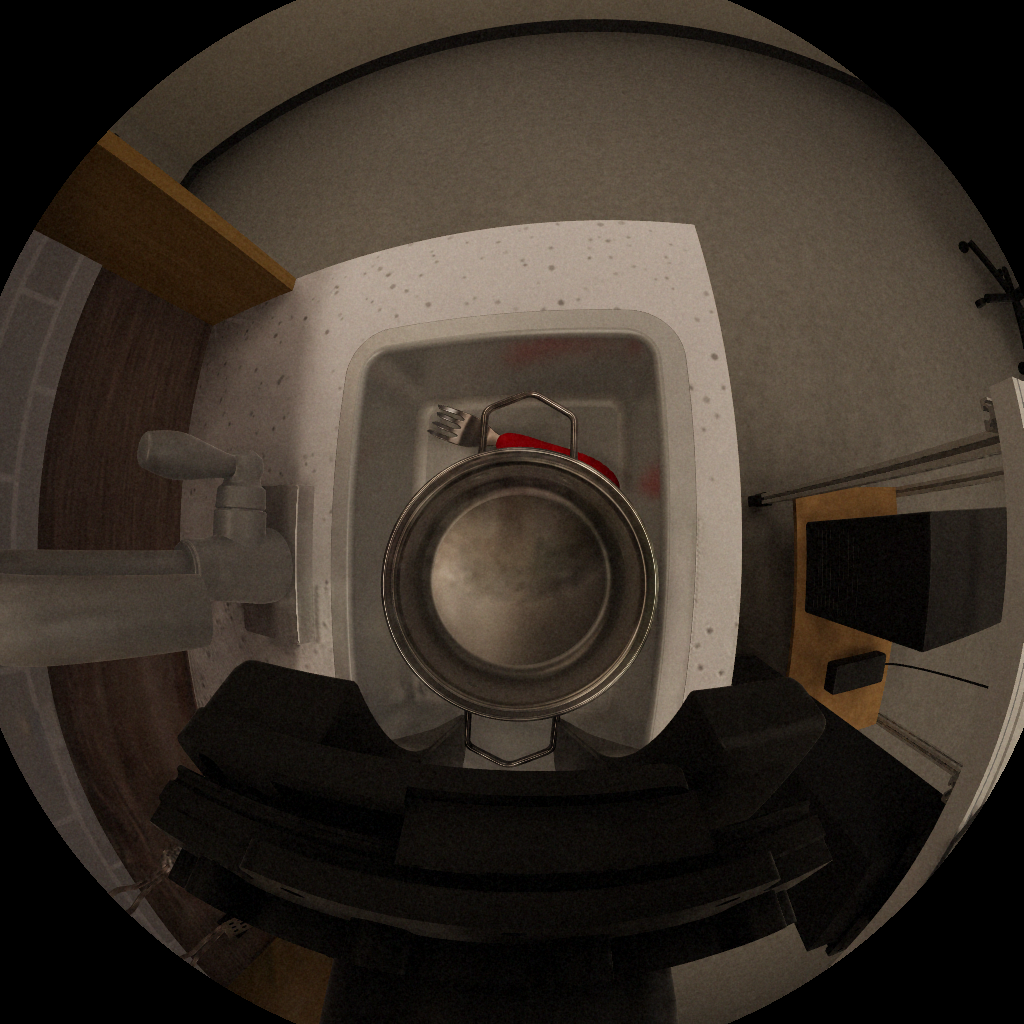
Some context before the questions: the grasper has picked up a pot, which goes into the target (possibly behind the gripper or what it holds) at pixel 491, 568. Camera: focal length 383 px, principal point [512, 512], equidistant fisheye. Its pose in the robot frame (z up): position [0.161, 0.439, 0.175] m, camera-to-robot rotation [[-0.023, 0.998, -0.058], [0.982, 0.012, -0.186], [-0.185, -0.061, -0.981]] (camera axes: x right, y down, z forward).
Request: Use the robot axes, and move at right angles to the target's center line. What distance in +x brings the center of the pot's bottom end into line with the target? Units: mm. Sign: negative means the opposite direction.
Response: -3.7

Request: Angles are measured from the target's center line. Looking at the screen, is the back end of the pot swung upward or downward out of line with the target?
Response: upward

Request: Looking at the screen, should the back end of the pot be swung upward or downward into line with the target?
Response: downward

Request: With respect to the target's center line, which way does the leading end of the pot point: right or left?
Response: Left

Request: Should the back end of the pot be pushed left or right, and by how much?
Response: Left, 10.3°

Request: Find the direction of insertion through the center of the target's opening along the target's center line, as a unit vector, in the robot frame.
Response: [0.00, 0.00, -1.00]

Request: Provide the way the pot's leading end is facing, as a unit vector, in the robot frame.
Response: [0.03, -0.18, -0.98]

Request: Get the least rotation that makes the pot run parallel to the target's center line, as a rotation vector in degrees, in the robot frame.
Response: [10, 2, 0]

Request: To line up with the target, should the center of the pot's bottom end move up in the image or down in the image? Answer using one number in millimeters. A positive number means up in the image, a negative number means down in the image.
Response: 4.1

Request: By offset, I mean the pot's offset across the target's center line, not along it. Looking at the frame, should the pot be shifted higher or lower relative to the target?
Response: Higher

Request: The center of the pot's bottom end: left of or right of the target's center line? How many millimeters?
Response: Right, 15.4 mm

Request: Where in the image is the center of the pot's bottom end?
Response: [519, 581]

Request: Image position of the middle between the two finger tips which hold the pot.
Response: [507, 725]

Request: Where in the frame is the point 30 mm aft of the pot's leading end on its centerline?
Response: [520, 589]

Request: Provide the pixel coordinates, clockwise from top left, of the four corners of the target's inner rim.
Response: [365, 352], [654, 331], [638, 791], [359, 752]

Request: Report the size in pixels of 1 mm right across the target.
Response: 2.1

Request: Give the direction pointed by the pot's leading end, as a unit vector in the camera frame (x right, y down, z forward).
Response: [0.01, 0.09, 1.00]

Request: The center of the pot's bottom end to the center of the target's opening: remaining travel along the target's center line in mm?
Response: Hard to tell when looking along the axis: about 4 to 22 mm. A look from the side would settle it.

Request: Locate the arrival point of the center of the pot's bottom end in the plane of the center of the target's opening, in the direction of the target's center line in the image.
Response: [524, 578]
